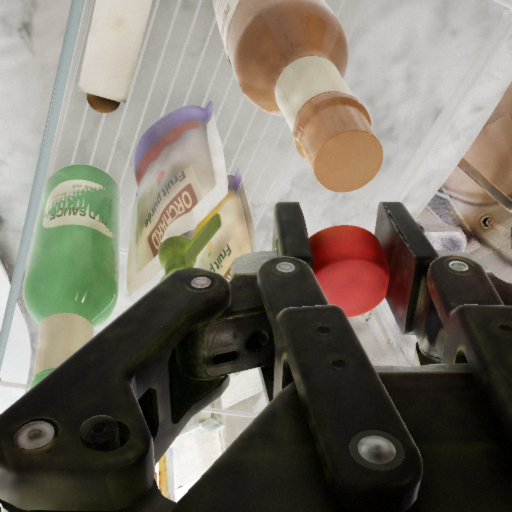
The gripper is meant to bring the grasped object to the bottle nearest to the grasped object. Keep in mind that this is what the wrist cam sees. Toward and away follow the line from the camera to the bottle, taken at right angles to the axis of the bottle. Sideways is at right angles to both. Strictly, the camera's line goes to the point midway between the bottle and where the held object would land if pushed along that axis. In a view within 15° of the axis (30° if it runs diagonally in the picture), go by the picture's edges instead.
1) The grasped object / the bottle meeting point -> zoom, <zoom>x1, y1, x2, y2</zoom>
<zoom>210, 100, 460, 350</zoom>
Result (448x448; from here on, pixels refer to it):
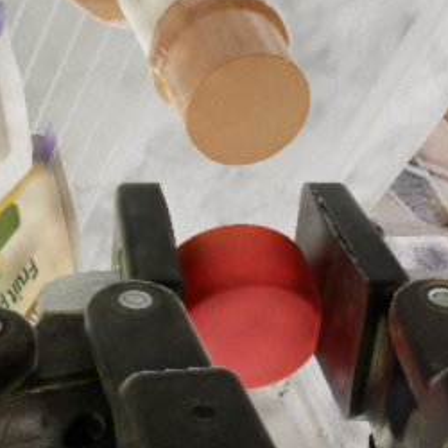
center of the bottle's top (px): (248, 112)
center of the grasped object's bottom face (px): (230, 283)
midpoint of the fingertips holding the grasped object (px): (221, 237)
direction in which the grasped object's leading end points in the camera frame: [-0.03, -0.69, 0.72]
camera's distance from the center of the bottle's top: 19.0 cm
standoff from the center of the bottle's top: 31 mm
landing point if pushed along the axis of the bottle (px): (188, 174)
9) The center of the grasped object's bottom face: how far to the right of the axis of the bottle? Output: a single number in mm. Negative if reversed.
-14
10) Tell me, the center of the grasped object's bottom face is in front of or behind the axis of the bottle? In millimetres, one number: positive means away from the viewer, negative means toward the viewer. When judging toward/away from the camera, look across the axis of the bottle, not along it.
7
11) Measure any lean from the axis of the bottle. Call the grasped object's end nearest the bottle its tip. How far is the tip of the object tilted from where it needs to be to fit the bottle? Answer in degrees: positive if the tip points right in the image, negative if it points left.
+8°
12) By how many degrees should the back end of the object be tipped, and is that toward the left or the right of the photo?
8°, toward the right.
